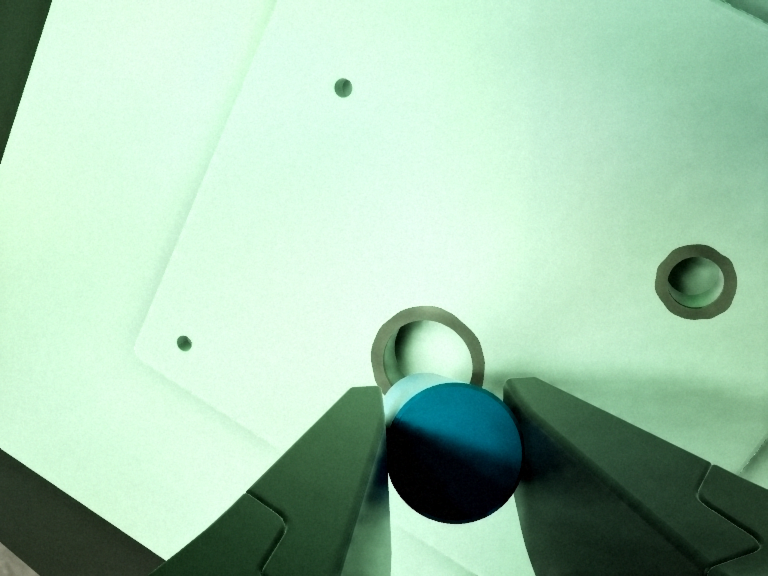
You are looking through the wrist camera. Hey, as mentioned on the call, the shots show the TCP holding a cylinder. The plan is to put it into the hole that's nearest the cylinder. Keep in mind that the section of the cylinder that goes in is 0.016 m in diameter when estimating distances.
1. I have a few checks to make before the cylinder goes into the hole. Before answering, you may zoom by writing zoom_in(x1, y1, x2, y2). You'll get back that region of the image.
zoom_in(200, 226, 550, 576)
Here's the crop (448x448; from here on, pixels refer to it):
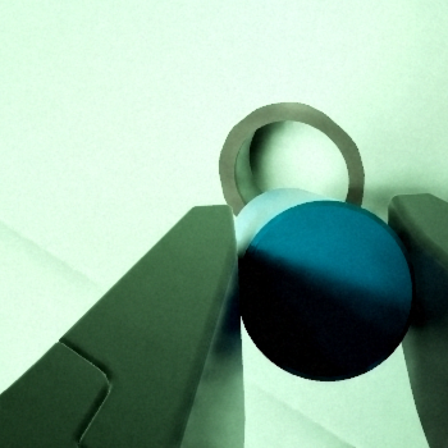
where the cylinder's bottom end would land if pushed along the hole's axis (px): (308, 215)
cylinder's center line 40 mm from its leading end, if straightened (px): (191, 398)

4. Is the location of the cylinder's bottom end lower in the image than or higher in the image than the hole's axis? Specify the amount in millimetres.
lower, 6 mm

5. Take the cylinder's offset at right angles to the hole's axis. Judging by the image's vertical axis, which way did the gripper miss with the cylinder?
Down
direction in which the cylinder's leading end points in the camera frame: [-0.02, 0.08, 1.00]
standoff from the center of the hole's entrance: 12 mm
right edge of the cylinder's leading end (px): (347, 252)
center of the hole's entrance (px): (290, 177)

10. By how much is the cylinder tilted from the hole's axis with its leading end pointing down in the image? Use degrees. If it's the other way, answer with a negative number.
19

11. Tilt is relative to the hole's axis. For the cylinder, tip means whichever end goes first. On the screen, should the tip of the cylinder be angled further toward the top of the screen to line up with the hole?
Yes
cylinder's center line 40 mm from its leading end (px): (316, 277)
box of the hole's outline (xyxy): [234, 120, 348, 232]

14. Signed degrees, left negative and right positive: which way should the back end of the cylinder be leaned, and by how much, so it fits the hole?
-17°

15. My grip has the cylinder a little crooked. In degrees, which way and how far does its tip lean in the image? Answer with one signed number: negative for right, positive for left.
17°
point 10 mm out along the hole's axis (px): (272, 200)
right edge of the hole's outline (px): (349, 183)
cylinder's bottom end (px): (288, 247)
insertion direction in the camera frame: [0.29, -0.23, 0.93]
